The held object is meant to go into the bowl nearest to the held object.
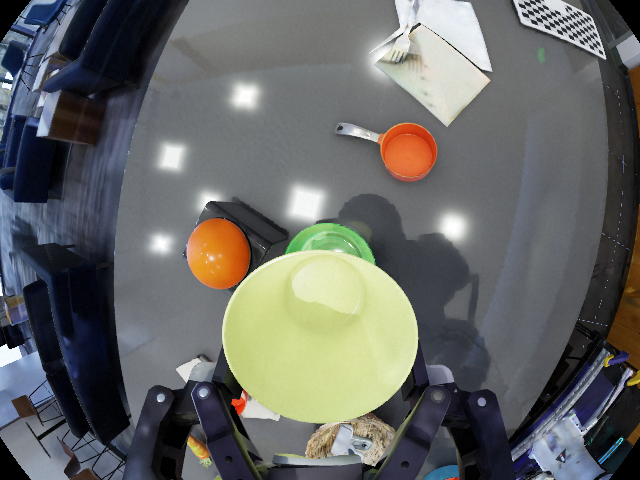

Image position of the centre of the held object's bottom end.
[324, 294]
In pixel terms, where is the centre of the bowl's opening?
[328, 270]
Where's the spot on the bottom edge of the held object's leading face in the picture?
[324, 330]
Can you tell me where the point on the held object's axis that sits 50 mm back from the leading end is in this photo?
[321, 321]
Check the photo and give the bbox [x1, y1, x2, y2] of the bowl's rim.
[283, 223, 374, 313]
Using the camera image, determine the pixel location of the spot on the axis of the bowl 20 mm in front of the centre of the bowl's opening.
[326, 274]
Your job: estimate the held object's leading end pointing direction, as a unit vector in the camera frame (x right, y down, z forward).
[0.04, -0.06, 1.00]
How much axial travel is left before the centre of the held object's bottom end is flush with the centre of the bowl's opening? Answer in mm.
Can't tell exactly from nearly end-on: probably 129 to 162 mm. A side view would help.
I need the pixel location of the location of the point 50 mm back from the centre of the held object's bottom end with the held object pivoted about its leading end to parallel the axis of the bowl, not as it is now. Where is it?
[309, 323]
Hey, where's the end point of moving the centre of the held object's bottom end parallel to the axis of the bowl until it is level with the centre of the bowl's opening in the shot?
[341, 259]
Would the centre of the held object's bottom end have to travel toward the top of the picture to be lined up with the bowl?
no
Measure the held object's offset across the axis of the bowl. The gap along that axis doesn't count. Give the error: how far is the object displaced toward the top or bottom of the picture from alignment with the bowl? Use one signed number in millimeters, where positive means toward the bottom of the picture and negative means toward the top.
-14.7 mm
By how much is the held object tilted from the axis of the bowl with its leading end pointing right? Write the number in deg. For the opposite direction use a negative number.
-7
